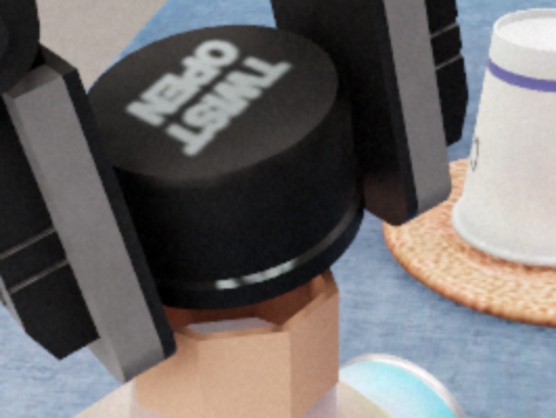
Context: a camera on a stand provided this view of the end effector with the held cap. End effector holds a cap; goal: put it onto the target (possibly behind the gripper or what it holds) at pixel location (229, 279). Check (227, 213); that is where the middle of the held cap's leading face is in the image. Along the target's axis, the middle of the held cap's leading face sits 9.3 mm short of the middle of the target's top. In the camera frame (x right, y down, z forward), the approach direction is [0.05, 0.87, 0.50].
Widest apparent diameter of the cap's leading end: 274 px
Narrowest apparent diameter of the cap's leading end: 173 px
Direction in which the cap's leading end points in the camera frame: [0.17, 0.74, 0.65]
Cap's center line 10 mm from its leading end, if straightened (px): (224, 137)
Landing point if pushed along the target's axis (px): (231, 279)
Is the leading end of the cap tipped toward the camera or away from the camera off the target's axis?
Away
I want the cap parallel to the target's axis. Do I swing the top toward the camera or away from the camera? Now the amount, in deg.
Away, 11°
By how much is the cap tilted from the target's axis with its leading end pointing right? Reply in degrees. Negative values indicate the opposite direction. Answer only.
7
